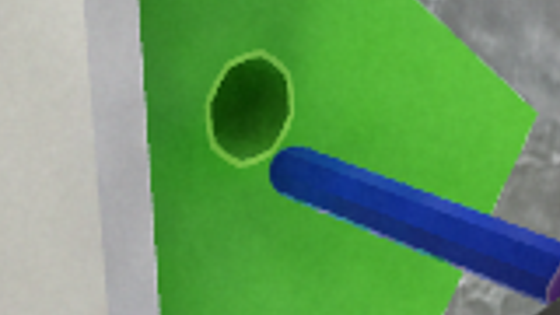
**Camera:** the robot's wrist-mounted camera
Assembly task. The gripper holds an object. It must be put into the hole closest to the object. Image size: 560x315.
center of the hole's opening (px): [251, 108]
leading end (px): [280, 166]
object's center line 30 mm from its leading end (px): [486, 247]
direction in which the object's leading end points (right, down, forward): [-0.66, -0.21, 0.72]
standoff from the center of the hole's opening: 2 mm
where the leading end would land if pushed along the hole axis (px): [263, 161]
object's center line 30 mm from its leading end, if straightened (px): [523, 238]
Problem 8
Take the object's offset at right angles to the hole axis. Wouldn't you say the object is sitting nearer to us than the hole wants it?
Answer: No
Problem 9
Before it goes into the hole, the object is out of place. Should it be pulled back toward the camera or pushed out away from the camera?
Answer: Pulled back
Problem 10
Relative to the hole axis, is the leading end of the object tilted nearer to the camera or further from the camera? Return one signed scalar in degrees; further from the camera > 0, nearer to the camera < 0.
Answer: +8
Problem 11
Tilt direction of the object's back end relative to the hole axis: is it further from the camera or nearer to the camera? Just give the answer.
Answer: nearer
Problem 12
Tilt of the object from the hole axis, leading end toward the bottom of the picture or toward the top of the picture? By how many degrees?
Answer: up, 3 deg
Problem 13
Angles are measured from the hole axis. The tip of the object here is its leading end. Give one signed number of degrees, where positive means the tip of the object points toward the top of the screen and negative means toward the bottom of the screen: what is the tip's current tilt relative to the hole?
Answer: 3
